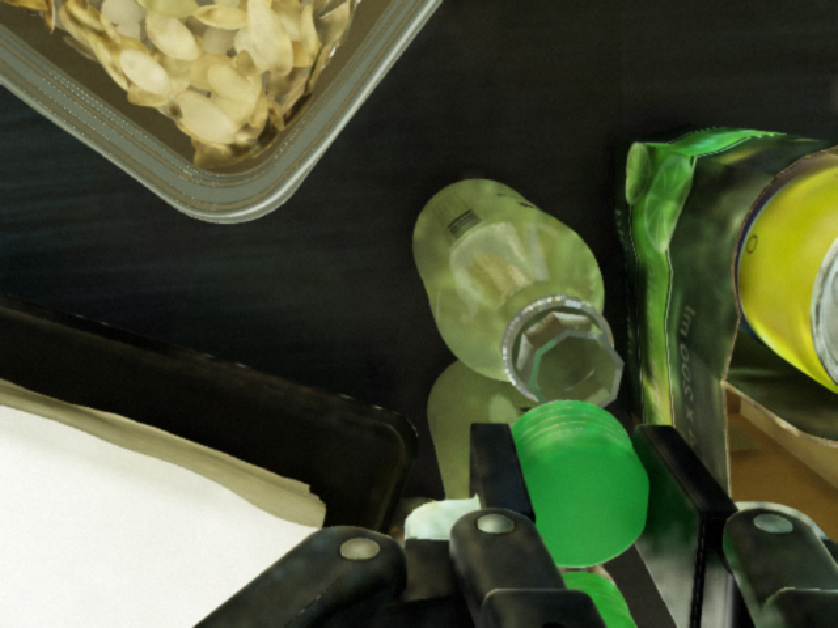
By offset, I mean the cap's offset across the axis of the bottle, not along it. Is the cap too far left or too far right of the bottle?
left
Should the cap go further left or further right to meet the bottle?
right
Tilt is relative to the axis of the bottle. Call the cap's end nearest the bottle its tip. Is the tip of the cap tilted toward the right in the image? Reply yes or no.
yes
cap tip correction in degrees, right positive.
-3
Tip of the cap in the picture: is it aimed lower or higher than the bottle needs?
higher
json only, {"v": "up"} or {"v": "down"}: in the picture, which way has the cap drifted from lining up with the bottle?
{"v": "down"}
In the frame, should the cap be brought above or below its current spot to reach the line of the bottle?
Above
